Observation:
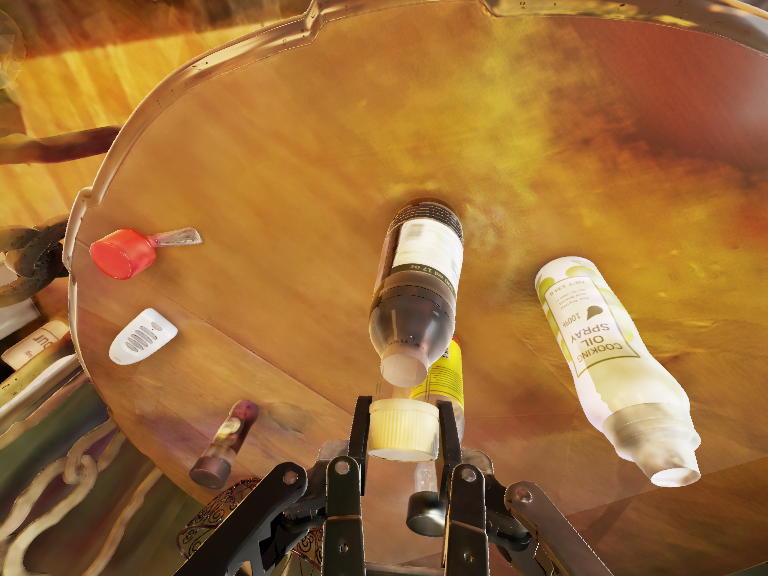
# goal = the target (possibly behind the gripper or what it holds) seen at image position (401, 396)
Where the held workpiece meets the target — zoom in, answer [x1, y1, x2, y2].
[350, 370, 490, 510]
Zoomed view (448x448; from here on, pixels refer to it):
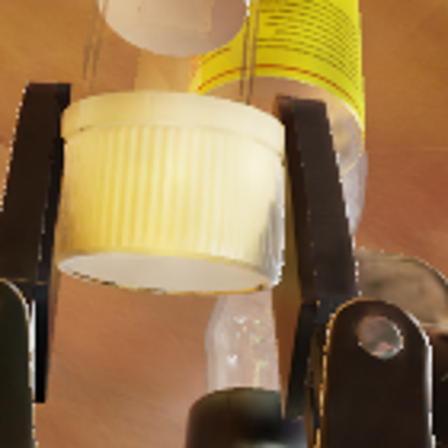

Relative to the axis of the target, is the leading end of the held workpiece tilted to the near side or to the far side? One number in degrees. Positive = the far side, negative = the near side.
-22

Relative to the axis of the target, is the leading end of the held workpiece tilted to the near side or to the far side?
near side

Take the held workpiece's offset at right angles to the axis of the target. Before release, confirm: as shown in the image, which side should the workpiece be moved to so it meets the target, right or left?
Left

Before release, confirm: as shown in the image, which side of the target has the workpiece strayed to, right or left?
Right

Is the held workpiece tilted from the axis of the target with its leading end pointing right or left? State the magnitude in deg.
left, 5°

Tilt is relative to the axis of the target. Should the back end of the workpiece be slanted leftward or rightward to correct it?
It should be slanted leftward.

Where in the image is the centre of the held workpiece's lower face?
[172, 127]

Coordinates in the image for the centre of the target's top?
[166, 84]

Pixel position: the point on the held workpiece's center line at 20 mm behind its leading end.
[164, 275]

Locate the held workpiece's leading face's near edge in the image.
[181, 92]

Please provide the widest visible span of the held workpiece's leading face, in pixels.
223 px

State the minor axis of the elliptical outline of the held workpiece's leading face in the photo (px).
65 px

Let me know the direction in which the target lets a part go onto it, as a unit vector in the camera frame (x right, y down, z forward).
[0.16, -0.54, 0.83]

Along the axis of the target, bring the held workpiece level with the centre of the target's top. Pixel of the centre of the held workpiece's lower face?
[177, 83]
